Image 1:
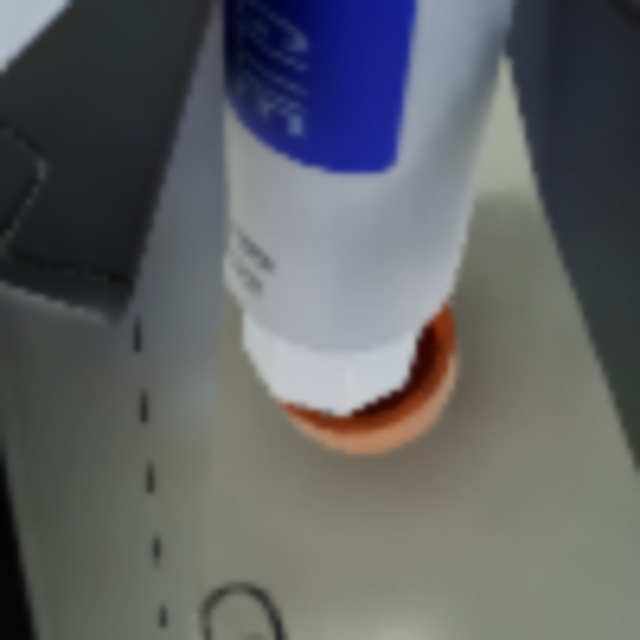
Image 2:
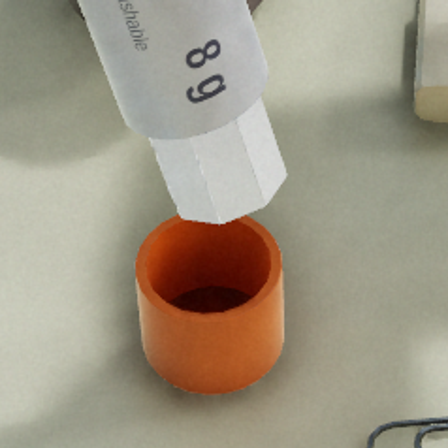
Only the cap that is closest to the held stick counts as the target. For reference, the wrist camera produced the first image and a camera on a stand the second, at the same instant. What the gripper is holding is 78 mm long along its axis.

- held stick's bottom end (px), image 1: (332, 335)
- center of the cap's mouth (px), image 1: (354, 336)
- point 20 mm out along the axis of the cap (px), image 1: (339, 296)
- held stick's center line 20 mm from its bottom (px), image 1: (342, 229)
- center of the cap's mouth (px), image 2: (208, 264)
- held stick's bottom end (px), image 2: (228, 184)
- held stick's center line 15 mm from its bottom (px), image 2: (198, 100)
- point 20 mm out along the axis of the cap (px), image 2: (202, 174)
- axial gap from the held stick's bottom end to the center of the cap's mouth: 19.4 mm
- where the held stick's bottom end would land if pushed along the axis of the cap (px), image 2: (232, 271)
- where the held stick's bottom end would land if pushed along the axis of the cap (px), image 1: (347, 370)
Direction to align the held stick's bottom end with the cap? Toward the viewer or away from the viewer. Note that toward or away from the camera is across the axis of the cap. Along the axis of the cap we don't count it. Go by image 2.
away
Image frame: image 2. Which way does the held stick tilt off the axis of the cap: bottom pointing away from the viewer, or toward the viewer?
toward
